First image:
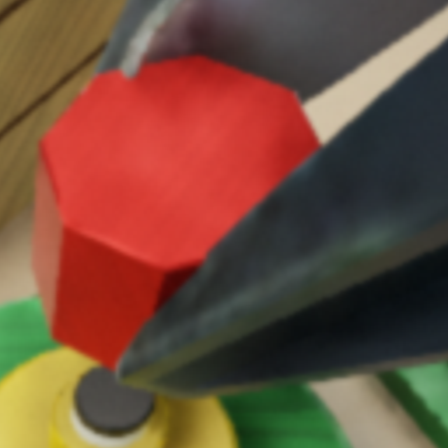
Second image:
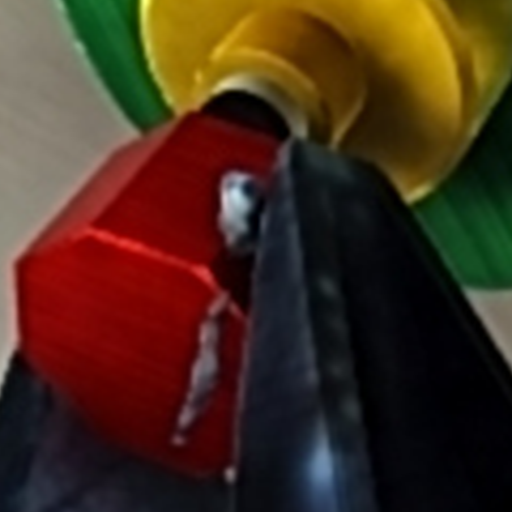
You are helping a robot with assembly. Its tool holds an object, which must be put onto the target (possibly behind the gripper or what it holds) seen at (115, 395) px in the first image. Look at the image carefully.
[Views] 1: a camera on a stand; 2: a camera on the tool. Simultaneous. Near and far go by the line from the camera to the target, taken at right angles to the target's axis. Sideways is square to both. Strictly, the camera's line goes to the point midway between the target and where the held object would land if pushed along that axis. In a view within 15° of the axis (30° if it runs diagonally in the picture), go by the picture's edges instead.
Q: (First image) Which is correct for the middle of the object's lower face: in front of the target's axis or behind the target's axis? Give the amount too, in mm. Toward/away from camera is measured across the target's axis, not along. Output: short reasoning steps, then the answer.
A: The first image: leading end at (149, 284), target at (115, 395)
The second image: leading end at (243, 232), target at (238, 143)
Let g be the gap along the axis, d the offset away from the first image's camera, and s the offset to the right in the first image
s ≈ 0.7 mm
In the first image it looks 10.2 mm out along the axis: 0.55 g + 0.84 d - 0.01 s = 10.2
In the second image it looks 4.8 mm out along the axis: 0.7 g - 0.52 d + 0.49 s = 4.8
Solving: g = 10.4 mm, d = 5.4 mm
=> 5.4 mm behind
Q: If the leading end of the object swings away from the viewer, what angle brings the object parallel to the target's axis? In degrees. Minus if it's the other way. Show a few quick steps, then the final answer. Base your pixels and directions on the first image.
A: Leading end at (149, 284)
10 mm back along its center line: (170, 201)
If it were straight, that would be at (169, 200)
The difference has a component of 0.6 px toward the viewer
At about 9.69 px/mm, that's 0.6 / 9.69 = 0.1 mm
Its back end leans asin(0.1 / 10) = 1° that way, so its leading end points away from the viewer
=> -1
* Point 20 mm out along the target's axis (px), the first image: (147, 254)
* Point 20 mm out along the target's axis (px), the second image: (109, 299)
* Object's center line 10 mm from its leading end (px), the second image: (177, 318)
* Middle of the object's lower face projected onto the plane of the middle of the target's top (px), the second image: (303, 153)
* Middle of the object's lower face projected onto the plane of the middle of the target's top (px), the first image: (133, 351)
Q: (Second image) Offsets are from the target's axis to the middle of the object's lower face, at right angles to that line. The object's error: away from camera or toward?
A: Toward the camera.
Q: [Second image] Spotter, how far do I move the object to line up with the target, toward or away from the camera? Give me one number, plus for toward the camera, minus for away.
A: -3.4 mm
